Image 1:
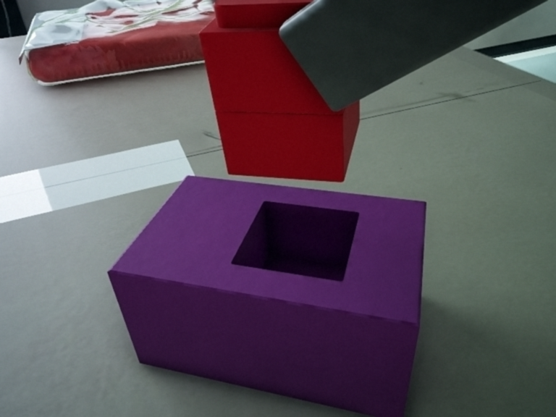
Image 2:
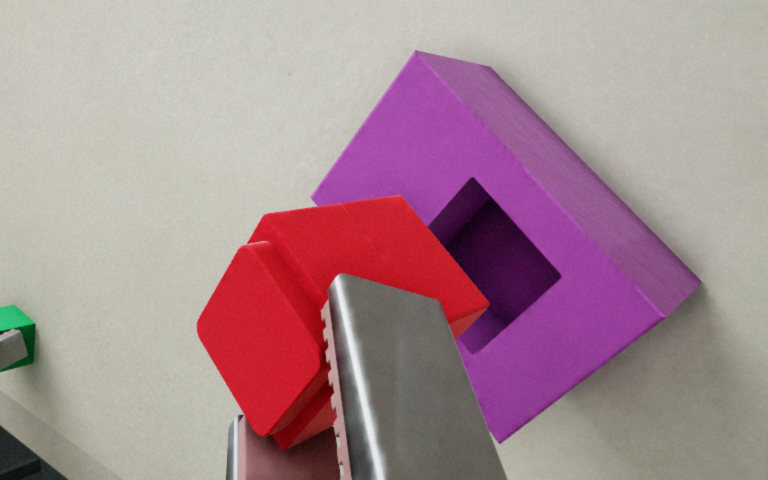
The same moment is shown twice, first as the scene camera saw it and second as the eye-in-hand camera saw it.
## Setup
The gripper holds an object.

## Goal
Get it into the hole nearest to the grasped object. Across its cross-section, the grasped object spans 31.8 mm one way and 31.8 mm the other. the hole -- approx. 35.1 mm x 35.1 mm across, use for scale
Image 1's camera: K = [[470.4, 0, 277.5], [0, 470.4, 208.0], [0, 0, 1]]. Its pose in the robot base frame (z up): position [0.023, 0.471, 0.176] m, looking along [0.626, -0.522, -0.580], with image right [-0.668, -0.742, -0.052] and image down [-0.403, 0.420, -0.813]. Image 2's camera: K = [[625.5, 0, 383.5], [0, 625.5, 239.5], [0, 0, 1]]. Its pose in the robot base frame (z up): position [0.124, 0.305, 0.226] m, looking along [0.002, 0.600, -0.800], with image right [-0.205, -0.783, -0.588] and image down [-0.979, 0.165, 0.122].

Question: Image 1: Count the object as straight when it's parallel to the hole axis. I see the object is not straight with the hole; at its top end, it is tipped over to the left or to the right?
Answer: It is tipped to the left.
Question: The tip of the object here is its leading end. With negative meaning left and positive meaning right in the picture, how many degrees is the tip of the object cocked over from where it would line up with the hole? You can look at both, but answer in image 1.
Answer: 3°
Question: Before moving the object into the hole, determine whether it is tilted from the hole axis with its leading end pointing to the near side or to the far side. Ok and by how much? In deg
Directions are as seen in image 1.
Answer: 3° to the far side
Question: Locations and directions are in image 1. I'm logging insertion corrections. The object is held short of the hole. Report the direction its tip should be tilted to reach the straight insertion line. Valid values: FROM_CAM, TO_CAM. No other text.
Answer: TO_CAM
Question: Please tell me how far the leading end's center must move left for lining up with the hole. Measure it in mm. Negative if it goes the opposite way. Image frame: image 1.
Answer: 0.4
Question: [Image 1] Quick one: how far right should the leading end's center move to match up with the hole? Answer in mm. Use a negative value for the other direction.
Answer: -0.4
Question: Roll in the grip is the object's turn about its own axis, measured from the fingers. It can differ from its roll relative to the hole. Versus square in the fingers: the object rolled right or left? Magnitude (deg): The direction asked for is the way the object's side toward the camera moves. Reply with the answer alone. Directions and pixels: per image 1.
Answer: 1° left
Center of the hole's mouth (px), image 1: [298, 236]
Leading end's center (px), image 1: [297, 146]
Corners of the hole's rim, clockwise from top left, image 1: [263, 200], [359, 212], [342, 281], [230, 263]
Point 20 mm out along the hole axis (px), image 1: [297, 185]
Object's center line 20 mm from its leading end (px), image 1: [291, 81]
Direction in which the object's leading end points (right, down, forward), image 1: [0.10, 0.77, 0.62]
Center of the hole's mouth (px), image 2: [473, 268]
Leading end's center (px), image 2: [404, 292]
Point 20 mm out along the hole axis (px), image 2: [434, 280]
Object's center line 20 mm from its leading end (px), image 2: [343, 312]
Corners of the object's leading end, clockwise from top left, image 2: [400, 193], [491, 304], [409, 386], [334, 282]
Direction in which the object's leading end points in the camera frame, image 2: [0.64, -0.14, 0.75]
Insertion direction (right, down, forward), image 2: [0.59, -0.12, 0.80]
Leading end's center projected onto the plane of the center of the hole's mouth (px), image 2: [474, 269]
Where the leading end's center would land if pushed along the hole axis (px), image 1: [300, 236]
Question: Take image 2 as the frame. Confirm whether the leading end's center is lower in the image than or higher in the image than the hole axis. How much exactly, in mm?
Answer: 0.3 mm lower
